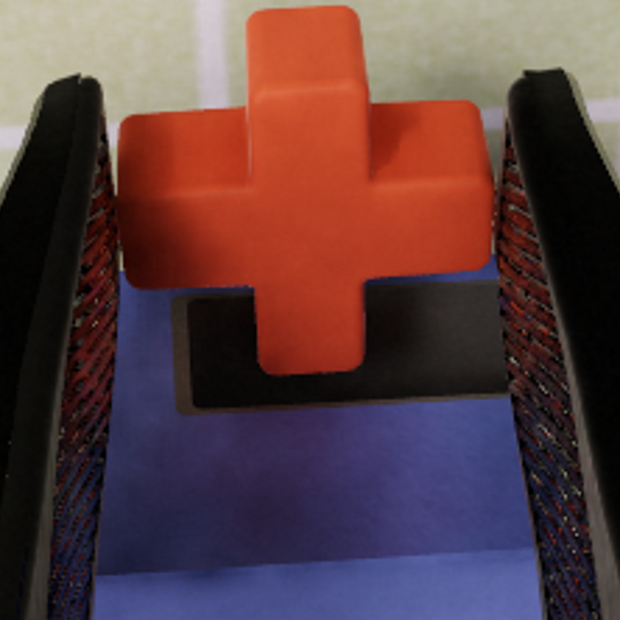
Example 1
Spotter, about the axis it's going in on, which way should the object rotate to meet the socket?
Counterclockwise

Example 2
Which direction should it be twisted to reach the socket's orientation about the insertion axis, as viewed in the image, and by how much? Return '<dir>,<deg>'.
counterclockwise,2

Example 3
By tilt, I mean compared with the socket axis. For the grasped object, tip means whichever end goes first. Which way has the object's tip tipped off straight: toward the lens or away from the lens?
Toward the lens, by 8°.

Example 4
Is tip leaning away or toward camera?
toward

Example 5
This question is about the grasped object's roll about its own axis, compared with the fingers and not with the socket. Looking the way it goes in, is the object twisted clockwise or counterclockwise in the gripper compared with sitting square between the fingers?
It's twisted counterclockwise in the gripper.

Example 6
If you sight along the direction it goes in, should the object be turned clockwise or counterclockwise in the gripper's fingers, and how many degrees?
Clockwise, 2 degrees

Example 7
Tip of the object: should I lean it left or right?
Left.

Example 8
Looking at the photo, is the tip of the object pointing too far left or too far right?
It's pointing too far right.

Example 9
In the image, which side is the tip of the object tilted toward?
Right

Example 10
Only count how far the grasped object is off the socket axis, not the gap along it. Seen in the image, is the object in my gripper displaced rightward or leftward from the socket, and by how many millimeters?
Leftward, 5.5 mm

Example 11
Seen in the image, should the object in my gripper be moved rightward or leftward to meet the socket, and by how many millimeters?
Rightward, 5.5 mm
